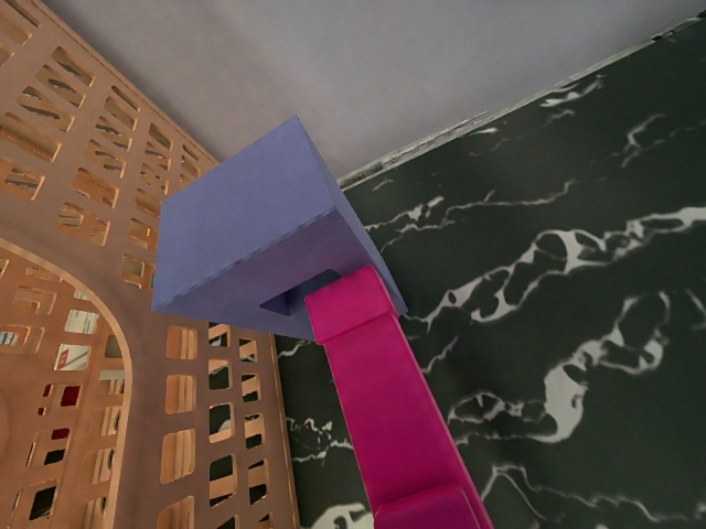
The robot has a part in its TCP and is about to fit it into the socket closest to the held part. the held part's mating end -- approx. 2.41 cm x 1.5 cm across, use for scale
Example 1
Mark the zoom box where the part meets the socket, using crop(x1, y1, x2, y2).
crop(160, 129, 560, 529)
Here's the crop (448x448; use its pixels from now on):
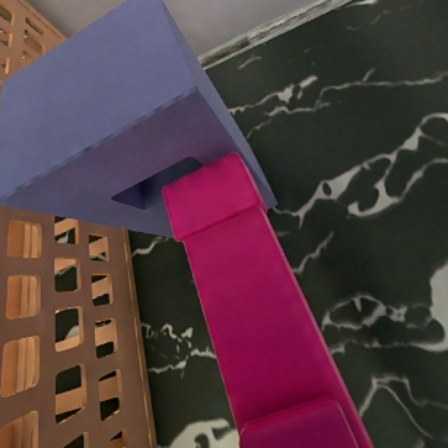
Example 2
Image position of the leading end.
[206, 176]
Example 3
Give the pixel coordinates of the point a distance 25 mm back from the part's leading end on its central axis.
[237, 261]
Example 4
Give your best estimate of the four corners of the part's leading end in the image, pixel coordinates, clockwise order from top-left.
[158, 186], [235, 148], [248, 167], [182, 198]
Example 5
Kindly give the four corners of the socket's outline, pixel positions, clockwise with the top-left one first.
[107, 198], [191, 155], [215, 175], [145, 210]
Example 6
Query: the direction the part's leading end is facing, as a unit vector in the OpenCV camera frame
[-0.33, -0.81, 0.48]
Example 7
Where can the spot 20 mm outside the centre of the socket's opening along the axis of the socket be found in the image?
[183, 252]
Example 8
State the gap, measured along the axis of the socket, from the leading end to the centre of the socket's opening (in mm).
2.1
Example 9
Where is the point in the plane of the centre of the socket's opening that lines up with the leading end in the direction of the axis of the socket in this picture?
[204, 170]
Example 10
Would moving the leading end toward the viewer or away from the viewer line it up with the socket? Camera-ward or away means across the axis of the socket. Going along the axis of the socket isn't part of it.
away
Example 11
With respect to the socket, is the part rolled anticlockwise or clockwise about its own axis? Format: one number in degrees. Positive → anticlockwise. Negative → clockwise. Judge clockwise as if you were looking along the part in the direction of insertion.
-1
